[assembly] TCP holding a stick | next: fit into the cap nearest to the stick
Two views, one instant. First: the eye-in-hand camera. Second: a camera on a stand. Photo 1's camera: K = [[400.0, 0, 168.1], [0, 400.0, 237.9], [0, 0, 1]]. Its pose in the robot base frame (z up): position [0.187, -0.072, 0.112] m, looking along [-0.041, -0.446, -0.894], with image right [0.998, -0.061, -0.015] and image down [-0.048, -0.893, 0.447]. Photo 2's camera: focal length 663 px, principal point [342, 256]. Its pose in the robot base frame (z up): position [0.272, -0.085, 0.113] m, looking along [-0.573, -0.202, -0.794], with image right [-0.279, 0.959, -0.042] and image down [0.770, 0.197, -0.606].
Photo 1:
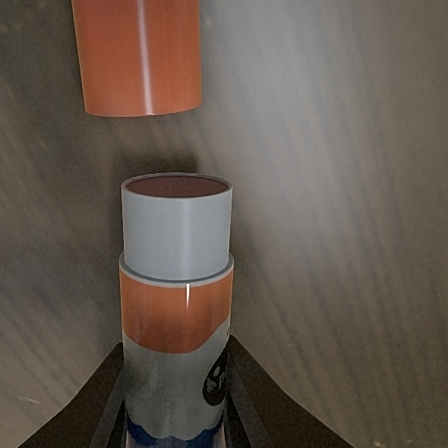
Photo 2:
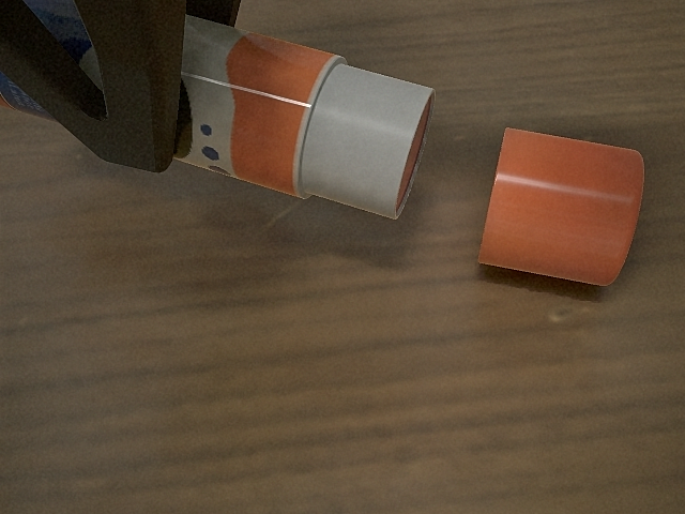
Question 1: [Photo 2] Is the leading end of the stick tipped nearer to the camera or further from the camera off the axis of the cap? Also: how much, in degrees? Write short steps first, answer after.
Leading end at [415, 155]
50 mm back along its center line: [168, 84]
If it were straight, that would be at [167, 112]
The difference has a component of 4.4 px nearer to the camera
At about 2.58 px/mm, that's 4.4 / 2.58 = 1.7 mm
Its rear end leans asin(1.7 / 50) = 2° that way, so its leading end points further from the camera
So: 2 deg further

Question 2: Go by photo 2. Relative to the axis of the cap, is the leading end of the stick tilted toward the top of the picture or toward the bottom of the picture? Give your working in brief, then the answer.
Leading end at [415, 155]
50 mm back along its center line: [168, 84]
If it were straight, that would be at [167, 112]
The difference has a component of 27.6 px toward the top of the picture
At about 5.21 px/mm, that's 27.6 / 5.21 = 5.3 mm
Its rear end leans asin(5.3 / 50) = 6° that way, so its leading end points toward the bottom of the picture
So: Down

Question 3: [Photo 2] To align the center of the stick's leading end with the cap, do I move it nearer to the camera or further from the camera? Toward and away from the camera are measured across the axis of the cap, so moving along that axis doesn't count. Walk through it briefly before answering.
Photo 2: leading end at [415, 155], cap at [491, 195]
Photo 1: leading end at [176, 183], cap at [143, 106]
Let g be the gap along the axis, d the offset away from photo 2's camera, and s the offset downward in photo 2
s ≈ -4.9 mm
In photo 2 it looks 14.7 mm out along the axis: 1.0 g - 0.01 d = 14.7
In photo 1 it looks 5.9 mm across the axis (right is positive): -0.64 d + 0.77 s = 5.9
Solving: g = 14.5 mm, d = -15.1 mm
So: Further
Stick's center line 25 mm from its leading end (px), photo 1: [176, 285]
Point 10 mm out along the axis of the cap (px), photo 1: [147, 148]
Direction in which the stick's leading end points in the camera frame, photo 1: [0.00, -0.93, -0.36]
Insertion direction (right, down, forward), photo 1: [-0.05, -0.89, -0.45]
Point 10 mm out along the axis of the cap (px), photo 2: [442, 186]
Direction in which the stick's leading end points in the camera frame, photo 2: [0.94, 0.30, -0.16]
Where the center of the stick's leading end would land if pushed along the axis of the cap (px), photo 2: [496, 169]
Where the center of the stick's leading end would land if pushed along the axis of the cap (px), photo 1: [173, 115]

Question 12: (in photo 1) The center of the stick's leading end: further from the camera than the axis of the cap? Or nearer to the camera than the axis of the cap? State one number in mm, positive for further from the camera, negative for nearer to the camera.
-14.6
